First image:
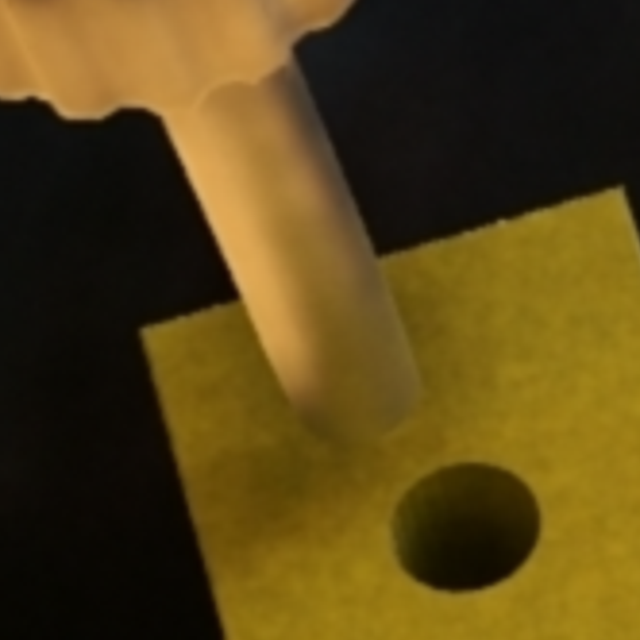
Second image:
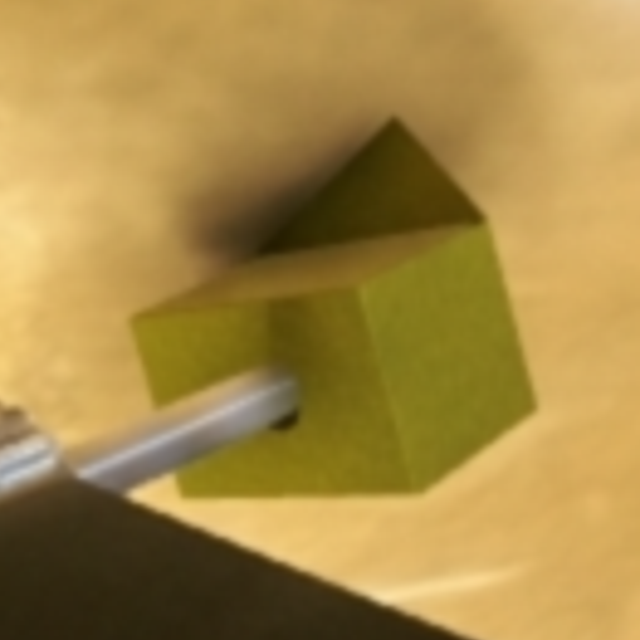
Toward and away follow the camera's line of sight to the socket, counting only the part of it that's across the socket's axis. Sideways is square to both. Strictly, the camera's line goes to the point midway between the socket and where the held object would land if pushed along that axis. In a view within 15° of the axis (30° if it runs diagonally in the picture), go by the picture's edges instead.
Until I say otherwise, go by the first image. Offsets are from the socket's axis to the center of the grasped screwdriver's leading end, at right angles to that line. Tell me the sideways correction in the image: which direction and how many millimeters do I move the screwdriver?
Right, 4.1 mm
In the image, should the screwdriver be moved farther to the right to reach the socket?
Yes
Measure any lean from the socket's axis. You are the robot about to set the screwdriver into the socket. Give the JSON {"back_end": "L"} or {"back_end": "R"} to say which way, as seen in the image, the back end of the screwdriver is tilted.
{"back_end": "L"}
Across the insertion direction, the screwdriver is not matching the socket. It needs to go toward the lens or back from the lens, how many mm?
Toward the lens, 7.1 mm.
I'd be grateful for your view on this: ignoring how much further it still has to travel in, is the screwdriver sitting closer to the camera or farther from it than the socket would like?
farther
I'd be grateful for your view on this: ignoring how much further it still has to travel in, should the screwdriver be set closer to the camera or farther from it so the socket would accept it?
closer
